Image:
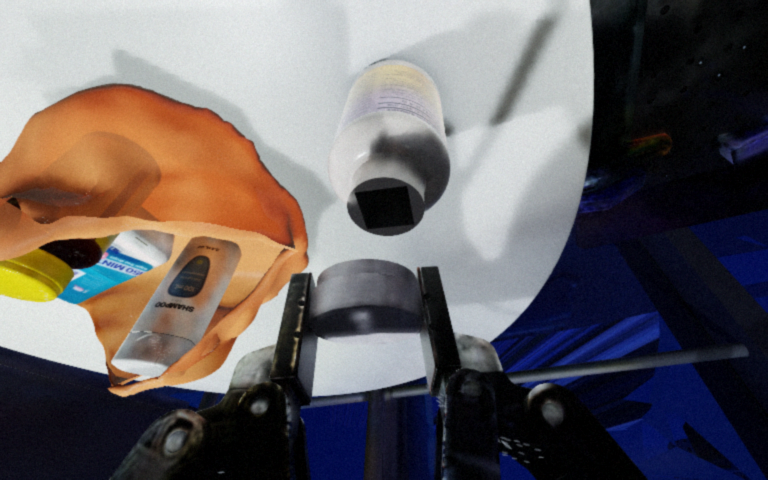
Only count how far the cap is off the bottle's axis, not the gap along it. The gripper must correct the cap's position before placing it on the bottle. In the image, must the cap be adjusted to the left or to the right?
To the right
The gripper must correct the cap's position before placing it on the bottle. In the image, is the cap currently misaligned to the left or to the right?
To the left
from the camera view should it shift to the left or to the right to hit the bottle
to the right
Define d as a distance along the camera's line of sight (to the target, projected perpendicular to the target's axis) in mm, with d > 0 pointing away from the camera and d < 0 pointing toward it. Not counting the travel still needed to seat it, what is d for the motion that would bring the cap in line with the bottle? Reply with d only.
-9.9
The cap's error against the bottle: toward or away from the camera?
Away
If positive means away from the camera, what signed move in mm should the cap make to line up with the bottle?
-9.9 mm
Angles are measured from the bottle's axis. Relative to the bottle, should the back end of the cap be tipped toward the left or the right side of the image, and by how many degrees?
Toward the left side, 6 degrees
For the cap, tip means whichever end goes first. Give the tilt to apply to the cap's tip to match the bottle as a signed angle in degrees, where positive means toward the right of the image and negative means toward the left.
+6°
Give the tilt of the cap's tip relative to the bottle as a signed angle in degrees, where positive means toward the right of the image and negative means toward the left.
-6°
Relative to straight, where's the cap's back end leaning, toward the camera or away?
It's leaning away from the camera.
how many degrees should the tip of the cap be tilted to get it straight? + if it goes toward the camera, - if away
-8°
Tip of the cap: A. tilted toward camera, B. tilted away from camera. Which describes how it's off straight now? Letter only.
A
